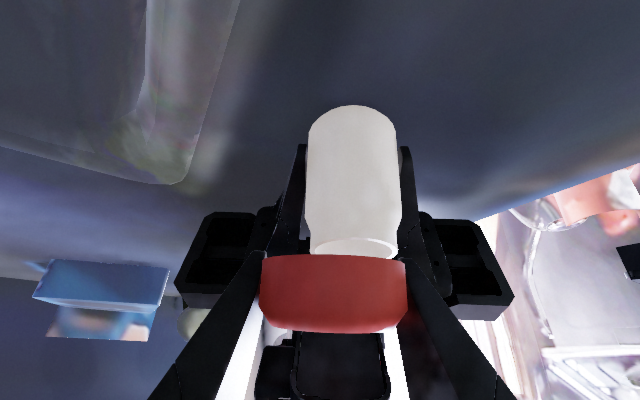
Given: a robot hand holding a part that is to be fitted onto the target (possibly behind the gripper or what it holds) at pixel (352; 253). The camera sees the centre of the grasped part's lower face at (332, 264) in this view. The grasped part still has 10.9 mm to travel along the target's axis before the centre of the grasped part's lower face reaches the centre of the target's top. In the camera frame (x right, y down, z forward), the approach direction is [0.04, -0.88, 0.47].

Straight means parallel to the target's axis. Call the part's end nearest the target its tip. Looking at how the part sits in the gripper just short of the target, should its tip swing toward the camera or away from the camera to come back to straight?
Its tip should swing 9° away from the camera.
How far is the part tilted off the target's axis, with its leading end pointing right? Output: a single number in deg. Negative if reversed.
0
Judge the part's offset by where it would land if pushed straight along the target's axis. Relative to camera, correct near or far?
Far
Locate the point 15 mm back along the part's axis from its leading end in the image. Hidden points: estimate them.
(331, 318)
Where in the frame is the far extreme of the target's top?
(351, 264)
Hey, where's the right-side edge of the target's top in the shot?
(397, 253)
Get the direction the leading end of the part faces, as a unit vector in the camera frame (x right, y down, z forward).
[0.03, -0.94, 0.33]
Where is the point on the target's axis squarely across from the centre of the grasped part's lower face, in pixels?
(353, 281)
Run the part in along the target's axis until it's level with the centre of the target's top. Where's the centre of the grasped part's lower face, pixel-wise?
(333, 230)
